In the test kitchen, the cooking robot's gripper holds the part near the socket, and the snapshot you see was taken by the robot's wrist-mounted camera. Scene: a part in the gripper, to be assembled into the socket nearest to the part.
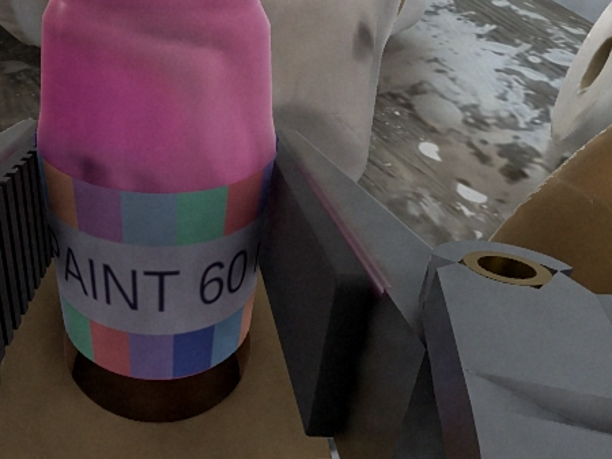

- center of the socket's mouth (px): (158, 336)
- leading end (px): (158, 315)
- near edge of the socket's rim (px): (155, 423)
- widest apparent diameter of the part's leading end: 180 px
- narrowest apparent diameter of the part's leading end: 121 px
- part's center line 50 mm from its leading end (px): (157, 79)
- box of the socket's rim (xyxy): [63, 266, 249, 423]
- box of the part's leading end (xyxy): [67, 262, 247, 383]
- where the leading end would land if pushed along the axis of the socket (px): (158, 328)
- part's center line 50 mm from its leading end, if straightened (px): (163, 113)
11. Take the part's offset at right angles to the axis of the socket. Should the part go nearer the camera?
Yes
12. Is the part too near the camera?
No
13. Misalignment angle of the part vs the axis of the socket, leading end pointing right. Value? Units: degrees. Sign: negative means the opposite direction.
1
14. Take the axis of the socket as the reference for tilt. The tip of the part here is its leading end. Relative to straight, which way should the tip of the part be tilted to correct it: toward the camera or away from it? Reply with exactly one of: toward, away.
away
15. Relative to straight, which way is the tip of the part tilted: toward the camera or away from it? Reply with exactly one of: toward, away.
toward
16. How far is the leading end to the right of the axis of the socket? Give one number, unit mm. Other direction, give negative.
-0.1
